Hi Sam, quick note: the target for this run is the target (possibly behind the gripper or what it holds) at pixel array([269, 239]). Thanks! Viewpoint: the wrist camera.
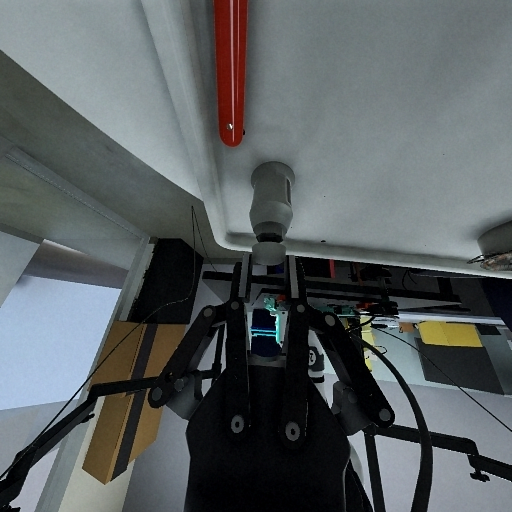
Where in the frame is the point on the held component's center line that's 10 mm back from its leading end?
(268, 260)

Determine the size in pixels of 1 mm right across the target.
1.2

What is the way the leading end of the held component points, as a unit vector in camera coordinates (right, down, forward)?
[0.06, -0.92, 0.38]

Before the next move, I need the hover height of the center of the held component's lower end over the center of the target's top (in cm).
0.85

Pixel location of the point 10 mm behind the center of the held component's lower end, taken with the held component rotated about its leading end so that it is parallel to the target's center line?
(268, 260)

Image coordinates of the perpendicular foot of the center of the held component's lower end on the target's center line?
(269, 248)

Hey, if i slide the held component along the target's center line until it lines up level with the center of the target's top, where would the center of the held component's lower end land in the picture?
(269, 240)

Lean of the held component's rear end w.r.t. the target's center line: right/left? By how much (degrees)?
1° right

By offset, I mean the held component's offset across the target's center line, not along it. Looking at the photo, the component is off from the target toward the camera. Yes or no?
No

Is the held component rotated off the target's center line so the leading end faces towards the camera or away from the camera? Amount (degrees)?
0°
